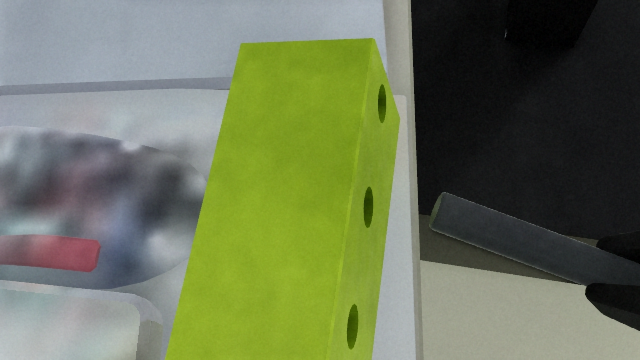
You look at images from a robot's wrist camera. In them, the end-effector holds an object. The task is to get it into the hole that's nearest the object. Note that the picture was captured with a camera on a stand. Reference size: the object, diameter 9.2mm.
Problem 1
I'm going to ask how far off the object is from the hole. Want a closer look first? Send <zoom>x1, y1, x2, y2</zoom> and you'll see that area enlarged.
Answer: <zoom>320, 60, 620, 360</zoom>
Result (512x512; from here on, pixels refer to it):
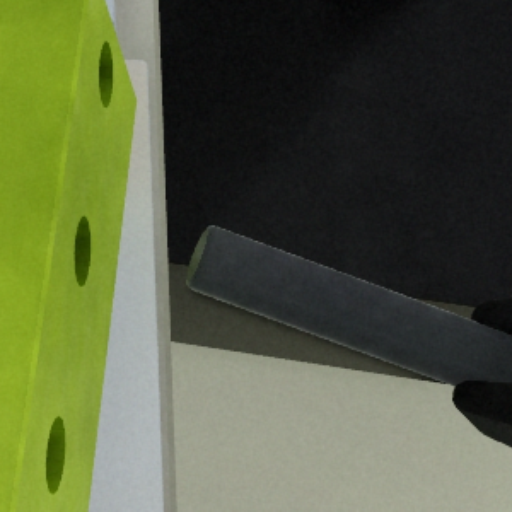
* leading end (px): (197, 255)
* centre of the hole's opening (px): (82, 251)
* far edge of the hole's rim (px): (91, 251)
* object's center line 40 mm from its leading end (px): (479, 359)
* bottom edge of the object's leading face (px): (185, 287)
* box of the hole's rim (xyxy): [74, 215, 90, 287]
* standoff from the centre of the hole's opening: 15.6 mm
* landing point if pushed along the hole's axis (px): (83, 250)
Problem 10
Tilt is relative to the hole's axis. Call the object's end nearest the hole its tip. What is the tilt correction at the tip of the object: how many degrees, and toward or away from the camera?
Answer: 17.6° away from the camera
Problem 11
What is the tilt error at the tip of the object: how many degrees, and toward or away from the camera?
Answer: 17.6° toward the camera
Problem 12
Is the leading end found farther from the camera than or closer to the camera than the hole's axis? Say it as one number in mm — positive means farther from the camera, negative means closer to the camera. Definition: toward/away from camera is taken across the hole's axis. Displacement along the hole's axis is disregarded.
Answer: 0.2
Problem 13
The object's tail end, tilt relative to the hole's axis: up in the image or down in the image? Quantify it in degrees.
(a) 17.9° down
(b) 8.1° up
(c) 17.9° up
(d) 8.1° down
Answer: a
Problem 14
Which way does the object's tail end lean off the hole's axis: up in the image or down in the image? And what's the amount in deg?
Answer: down, 17.9°
